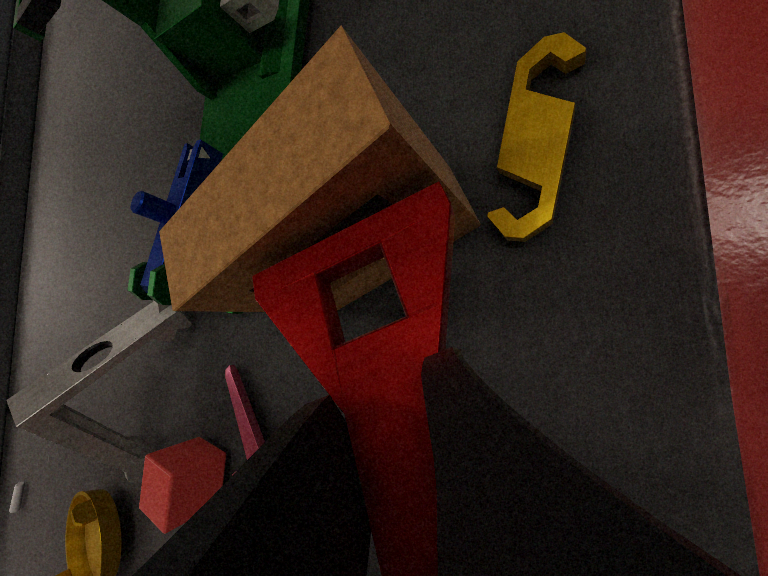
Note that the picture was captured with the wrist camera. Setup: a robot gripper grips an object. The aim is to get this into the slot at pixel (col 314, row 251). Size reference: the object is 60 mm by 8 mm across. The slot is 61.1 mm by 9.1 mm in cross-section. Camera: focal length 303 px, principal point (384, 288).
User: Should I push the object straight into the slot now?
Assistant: Not yet. Swing the object's back end 4° to the right and 8° away from the viewer, pivoting on its leading end. Roll it 15° anticlockwise, as seen from its back end. Move the object 10 mm to the left and 15 mm away from the viewer. Then slide it straight in.
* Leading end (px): (345, 237)
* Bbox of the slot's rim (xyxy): [248, 193, 392, 292]
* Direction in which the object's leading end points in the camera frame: [-0.29, -0.85, 0.43]
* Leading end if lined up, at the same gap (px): (320, 268)
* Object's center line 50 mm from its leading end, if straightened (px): (411, 411)
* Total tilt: 9°
